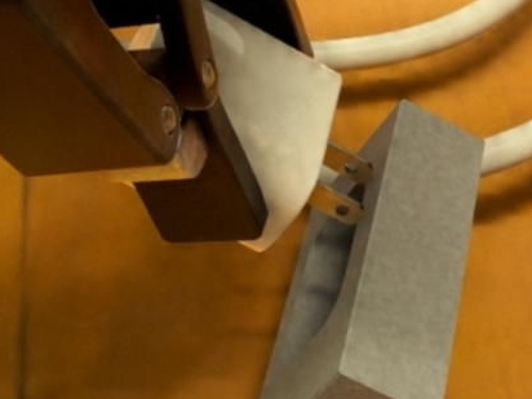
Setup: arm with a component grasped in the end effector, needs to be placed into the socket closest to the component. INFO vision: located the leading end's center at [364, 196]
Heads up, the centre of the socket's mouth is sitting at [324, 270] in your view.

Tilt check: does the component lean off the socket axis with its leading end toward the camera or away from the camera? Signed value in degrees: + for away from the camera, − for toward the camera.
2.5
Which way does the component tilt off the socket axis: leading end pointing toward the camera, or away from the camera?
away
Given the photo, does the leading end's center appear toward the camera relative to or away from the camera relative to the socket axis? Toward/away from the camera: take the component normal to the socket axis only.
toward
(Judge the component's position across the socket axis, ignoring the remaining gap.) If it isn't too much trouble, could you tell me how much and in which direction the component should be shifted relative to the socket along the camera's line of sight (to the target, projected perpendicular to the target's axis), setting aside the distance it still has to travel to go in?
3.6 mm away from the camera
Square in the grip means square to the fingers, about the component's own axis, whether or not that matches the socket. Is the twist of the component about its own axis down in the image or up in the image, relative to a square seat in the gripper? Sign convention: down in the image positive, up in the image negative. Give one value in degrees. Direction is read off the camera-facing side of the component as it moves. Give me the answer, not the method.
-1.6
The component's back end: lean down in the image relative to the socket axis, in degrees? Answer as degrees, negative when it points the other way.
-1.0
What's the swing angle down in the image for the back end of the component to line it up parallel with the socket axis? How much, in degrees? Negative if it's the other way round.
1.0
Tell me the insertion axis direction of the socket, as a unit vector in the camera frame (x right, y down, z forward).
[0.87, 0.45, 0.21]
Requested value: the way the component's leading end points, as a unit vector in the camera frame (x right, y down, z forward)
[0.85, 0.47, 0.25]
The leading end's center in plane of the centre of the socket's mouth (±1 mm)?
yes
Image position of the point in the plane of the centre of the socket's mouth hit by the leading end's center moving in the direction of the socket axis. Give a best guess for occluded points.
[365, 196]
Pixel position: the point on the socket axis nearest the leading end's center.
[323, 270]
